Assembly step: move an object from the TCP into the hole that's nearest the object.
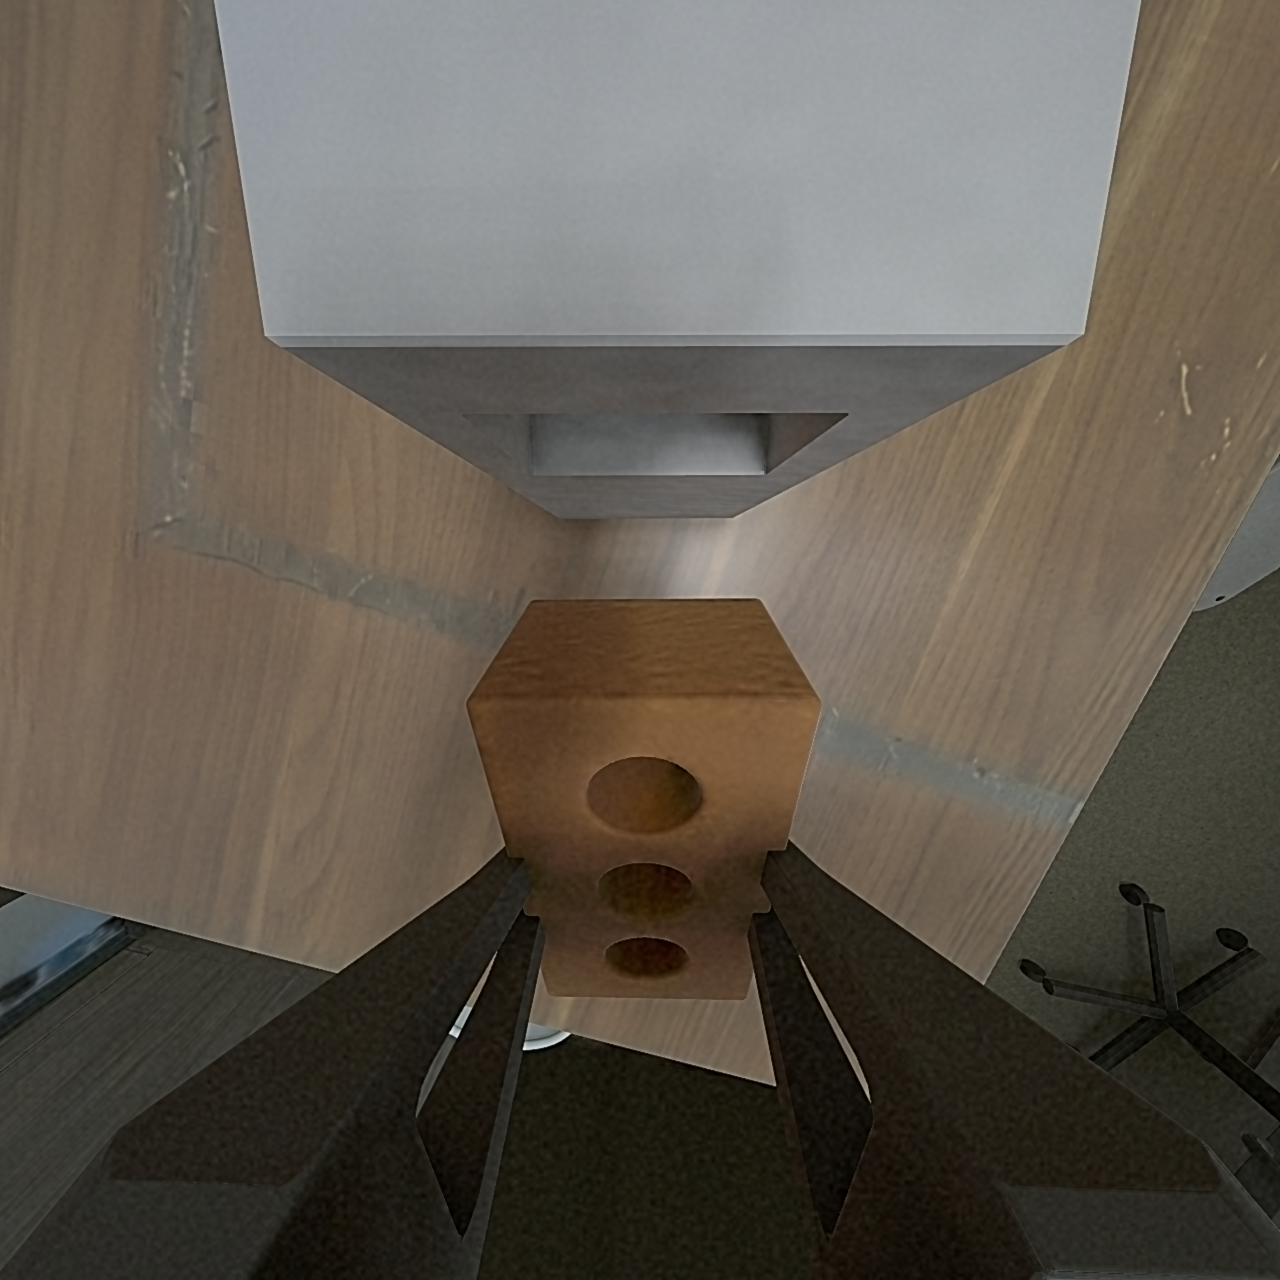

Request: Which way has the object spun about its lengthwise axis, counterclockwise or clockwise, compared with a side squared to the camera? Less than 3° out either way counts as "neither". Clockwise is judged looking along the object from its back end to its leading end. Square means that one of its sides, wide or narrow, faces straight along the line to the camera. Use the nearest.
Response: neither
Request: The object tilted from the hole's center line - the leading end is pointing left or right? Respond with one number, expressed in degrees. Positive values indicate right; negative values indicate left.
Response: 0
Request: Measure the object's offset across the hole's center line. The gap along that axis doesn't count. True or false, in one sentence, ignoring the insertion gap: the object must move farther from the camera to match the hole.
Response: True, it must move farther from the camera.
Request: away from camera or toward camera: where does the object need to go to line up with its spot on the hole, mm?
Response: away from camera, 5.6 mm
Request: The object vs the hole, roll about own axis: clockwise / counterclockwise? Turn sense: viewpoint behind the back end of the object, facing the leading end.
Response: Counterclockwise
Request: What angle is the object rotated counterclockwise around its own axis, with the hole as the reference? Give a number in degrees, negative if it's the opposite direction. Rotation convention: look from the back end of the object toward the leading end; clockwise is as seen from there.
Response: +2
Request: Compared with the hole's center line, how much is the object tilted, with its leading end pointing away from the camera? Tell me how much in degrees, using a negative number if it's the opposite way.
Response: -19
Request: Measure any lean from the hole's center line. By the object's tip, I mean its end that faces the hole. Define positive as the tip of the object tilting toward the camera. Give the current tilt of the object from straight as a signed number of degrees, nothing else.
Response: 19
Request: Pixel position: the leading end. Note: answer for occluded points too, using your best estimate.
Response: (643, 637)
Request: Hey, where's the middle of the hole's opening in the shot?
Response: (651, 452)
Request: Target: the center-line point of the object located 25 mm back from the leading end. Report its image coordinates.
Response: (644, 737)
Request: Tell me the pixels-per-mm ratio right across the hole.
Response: 5.3
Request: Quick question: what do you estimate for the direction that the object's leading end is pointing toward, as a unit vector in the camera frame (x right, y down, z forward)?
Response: [-0.02, -0.87, -0.49]
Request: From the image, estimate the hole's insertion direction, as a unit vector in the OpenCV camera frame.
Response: [0.00, -0.98, -0.18]
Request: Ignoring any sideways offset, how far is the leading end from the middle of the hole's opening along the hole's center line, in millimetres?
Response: 34.3 mm
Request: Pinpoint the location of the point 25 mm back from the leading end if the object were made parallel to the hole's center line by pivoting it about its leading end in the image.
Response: (643, 760)
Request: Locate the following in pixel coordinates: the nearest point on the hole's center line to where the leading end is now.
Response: (651, 632)
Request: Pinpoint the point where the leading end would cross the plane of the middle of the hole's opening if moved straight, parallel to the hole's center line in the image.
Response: (643, 443)
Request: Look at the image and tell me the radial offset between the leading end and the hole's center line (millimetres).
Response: 5.8
